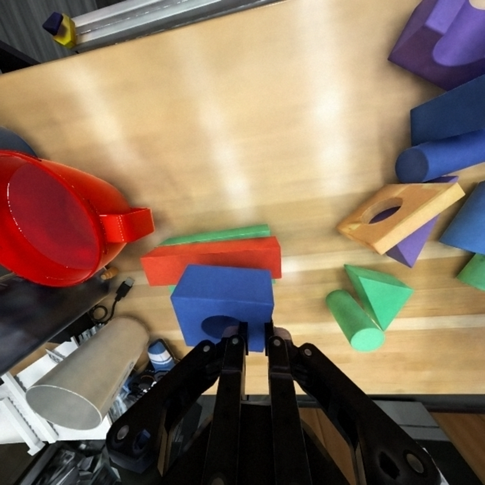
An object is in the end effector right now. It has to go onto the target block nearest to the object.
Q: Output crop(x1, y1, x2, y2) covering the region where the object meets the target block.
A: crop(80, 120, 380, 420)
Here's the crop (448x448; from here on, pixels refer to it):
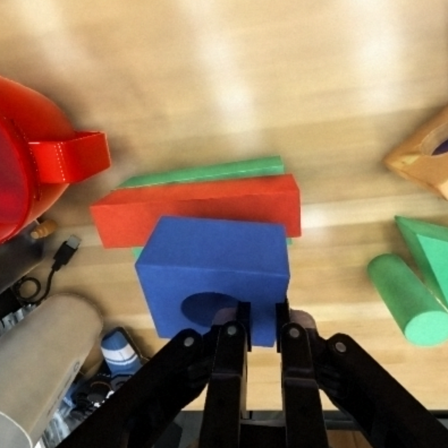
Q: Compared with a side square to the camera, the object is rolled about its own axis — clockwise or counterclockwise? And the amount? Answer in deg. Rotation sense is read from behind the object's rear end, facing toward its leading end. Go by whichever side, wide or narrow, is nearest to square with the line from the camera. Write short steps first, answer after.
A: Across its leading end, its midline runs from [168, 255] to [277, 263]
Square to the camera, that would run from [168, 251] to [276, 267]
So it's rolled about 6° counterclockwise
=> Counterclockwise, 6 deg
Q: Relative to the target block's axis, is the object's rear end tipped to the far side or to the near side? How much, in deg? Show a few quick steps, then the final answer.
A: If it were straight, the object would be seen about 39° from end-on
It's seen about 52° from end-on
Its rear end leans 52 - 39 = 13° to the far side, so its leading end points to the near side
=> Far side, 13 deg
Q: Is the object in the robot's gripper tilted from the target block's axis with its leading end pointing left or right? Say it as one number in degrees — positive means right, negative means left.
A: -4
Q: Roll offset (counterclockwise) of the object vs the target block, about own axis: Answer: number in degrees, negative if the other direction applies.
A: -10
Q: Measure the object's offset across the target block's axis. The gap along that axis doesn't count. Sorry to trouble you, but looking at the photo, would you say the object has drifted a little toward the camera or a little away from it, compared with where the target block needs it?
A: away
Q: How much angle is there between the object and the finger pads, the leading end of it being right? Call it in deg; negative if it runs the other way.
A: 0
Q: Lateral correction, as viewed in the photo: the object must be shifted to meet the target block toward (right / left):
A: Left
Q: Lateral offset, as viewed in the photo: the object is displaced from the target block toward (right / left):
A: Right
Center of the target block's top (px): [193, 222]
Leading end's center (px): [223, 259]
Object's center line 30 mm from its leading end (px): [216, 301]
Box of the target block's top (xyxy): [87, 189, 302, 250]
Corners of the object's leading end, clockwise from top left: [160, 214], [285, 223], [272, 294], [175, 286]
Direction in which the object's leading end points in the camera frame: [0.06, -0.55, 0.83]
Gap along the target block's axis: 11.3 mm
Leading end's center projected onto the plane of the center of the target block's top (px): [225, 249]
